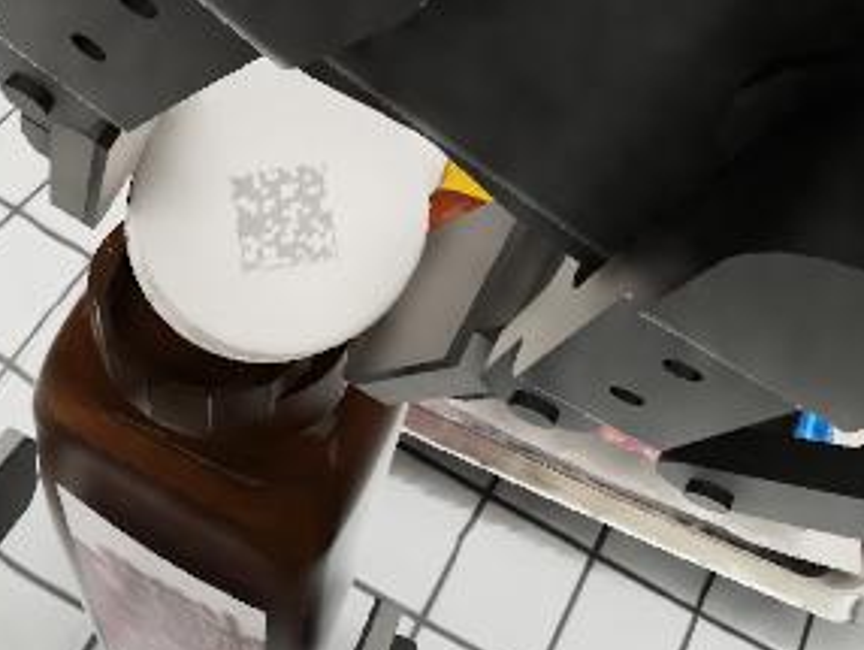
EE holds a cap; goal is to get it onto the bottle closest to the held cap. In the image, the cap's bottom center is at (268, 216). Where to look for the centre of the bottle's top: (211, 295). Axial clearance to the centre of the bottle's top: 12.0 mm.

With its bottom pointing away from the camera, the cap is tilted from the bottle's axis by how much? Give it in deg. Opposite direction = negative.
31
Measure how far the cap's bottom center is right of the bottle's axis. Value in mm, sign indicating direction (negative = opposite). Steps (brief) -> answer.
Bottom at (268, 216), bottle at (211, 295)
Gap along the axis ≈ 12.0 mm
Pushed straight on, it lands at (261, 271)
Its miss has a component of 48.3 px right
Scale that way ≈ 6.94 px/mm
Offset = 48.3 / 6.94 = 7.0 mm
=> 7.0
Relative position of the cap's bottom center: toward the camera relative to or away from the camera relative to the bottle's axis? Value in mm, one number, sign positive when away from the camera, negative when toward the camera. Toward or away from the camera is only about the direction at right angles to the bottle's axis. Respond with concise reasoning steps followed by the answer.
Bottom at (268, 216), bottle at (211, 295)
Gap along the axis ≈ 12.0 mm
Pushed straight on, it lands at (261, 271)
Its miss has a component of 27.1 px away from the camera
Scale that way ≈ 5.73 px/mm
Offset = 27.1 / 5.73 = 4.7 mm
=> 4.7
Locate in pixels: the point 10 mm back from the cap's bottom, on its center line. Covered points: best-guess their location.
(281, 204)
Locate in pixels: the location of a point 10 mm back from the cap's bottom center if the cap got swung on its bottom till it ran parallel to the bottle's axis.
(275, 164)
